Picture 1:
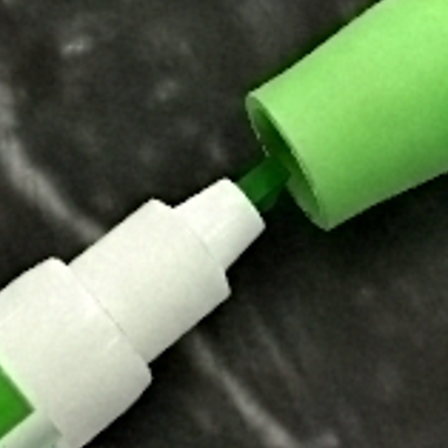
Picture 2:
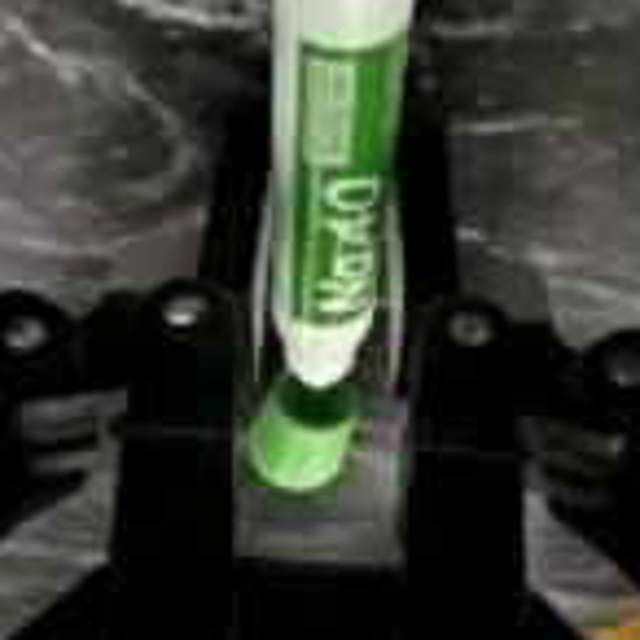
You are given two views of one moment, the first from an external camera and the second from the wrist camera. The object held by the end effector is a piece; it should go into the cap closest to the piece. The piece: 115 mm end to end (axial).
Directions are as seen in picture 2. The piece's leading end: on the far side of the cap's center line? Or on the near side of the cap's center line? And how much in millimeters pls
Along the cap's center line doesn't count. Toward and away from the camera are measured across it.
Far side, 0.5 mm
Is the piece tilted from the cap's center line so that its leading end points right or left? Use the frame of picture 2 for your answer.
Right
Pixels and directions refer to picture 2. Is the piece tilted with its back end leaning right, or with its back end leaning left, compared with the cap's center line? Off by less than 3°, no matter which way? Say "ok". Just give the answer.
Left
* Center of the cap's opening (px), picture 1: (286, 163)
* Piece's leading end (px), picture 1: (282, 168)
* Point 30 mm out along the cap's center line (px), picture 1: (23, 318)
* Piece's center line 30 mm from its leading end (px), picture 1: (46, 360)
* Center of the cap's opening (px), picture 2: (316, 394)
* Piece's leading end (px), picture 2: (316, 390)
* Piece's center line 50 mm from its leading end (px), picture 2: (327, 229)
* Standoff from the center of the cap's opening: 0.5 mm
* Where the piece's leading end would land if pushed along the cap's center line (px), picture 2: (316, 392)
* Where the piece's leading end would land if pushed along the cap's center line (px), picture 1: (286, 166)
